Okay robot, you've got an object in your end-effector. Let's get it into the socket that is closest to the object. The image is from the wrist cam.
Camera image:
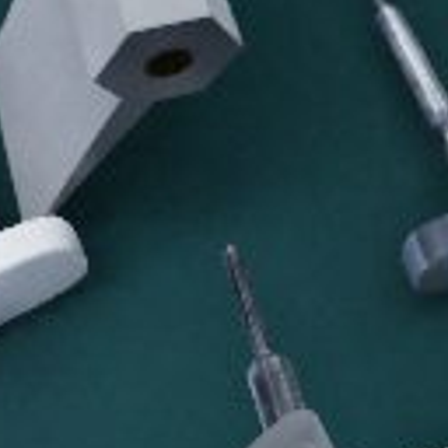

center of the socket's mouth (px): (169, 63)
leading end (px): (229, 247)
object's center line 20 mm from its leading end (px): (269, 372)
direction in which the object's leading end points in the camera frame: [-0.29, -0.90, 0.31]
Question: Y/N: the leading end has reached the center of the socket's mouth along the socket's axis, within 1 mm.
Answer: no
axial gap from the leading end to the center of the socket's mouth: 30.1 mm
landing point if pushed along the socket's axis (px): (172, 75)
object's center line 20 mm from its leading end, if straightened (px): (273, 380)
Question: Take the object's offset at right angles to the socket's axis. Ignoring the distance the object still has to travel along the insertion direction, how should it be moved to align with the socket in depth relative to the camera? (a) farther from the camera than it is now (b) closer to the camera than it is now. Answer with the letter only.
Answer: b
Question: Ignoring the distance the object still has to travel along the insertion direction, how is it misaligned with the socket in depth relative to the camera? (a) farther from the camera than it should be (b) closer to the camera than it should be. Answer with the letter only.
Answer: a
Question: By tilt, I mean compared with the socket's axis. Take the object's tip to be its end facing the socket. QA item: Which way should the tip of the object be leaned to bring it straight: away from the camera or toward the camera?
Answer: The tip should be leaned 12° toward the camera.
